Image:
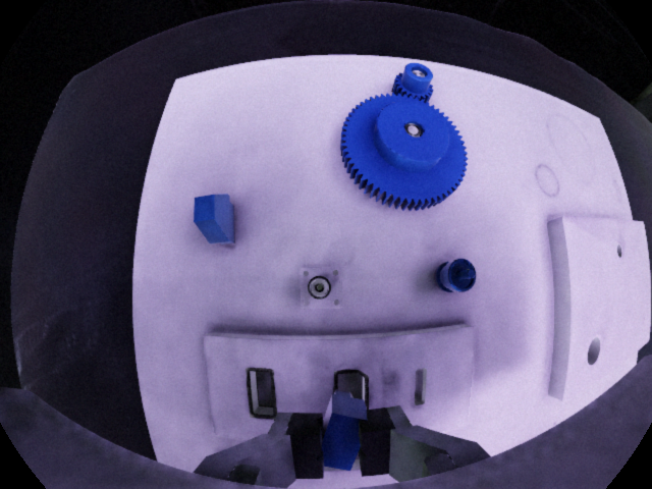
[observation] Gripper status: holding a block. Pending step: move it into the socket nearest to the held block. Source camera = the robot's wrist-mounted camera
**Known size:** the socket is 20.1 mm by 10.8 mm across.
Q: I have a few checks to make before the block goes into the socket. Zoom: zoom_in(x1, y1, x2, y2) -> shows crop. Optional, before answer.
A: zoom_in(270, 340, 390, 460)
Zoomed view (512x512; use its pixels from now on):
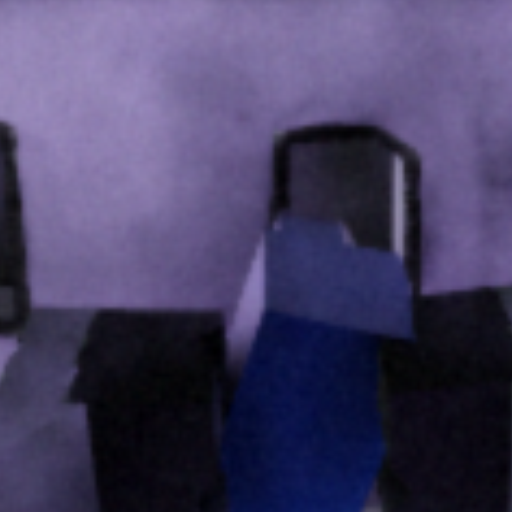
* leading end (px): [296, 290]
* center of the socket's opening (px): [347, 236]
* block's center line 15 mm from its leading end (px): [300, 367]
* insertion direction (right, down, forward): [0.02, 0.18, 0.98]
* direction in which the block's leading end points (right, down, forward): [0.03, 0.17, 0.98]
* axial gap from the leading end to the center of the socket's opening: 2.7 mm
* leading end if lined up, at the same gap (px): [349, 247]
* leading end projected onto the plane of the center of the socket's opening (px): [295, 278]
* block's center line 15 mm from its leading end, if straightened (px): [301, 366]
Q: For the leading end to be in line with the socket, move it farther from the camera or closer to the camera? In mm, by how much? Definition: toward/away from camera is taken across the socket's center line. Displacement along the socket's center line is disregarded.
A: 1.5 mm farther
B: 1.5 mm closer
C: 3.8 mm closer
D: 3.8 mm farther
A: C
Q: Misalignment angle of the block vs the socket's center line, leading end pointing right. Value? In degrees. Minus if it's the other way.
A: 0
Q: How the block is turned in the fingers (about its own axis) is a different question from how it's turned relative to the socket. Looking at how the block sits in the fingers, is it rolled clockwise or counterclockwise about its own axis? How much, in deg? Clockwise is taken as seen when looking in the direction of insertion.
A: 18° clockwise
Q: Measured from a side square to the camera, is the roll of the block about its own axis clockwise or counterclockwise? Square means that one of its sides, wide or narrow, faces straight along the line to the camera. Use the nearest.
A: clockwise
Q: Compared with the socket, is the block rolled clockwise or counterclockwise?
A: clockwise
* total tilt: 0°
